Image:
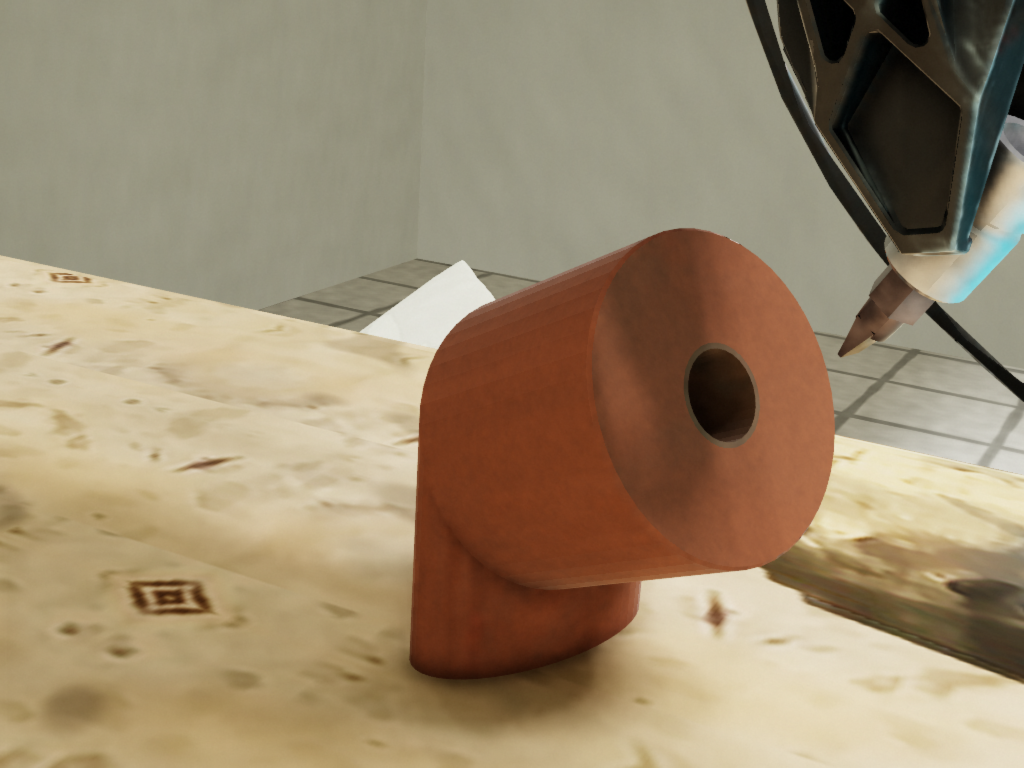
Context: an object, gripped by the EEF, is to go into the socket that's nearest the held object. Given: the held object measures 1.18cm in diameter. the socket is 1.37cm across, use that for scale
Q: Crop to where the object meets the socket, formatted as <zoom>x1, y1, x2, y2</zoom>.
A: <zoom>494, 40, 1024, 570</zoom>
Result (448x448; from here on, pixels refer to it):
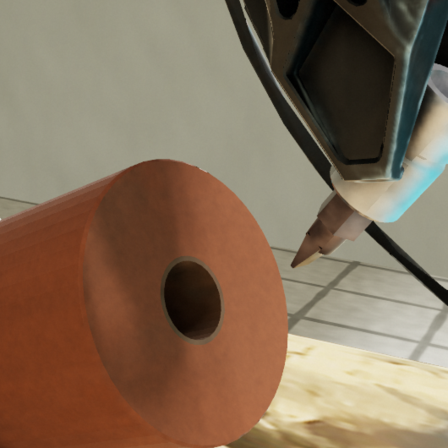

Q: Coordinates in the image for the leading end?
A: (299, 265)

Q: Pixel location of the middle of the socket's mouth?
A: (193, 300)

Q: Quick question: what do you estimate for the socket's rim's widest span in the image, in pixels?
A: 81

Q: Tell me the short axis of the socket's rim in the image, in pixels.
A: 55

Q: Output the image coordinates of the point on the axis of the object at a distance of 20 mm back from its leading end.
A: (383, 171)

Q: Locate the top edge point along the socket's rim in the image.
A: (182, 261)

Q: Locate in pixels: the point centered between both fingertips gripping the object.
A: (402, 186)

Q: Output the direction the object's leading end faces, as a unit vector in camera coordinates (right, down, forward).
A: [-0.41, 0.63, 0.66]

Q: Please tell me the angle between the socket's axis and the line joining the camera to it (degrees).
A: 48

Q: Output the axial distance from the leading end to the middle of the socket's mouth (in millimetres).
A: 24

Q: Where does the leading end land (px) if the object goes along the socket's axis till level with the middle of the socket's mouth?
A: (186, 294)

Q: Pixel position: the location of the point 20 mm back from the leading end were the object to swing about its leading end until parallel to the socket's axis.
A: (416, 234)

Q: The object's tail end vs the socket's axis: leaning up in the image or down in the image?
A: Up

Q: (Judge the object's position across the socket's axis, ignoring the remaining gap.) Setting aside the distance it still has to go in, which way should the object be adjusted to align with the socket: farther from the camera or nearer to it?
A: Farther

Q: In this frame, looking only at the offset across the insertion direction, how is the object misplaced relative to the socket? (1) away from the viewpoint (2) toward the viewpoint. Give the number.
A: 2

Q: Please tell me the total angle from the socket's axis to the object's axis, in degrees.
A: 29
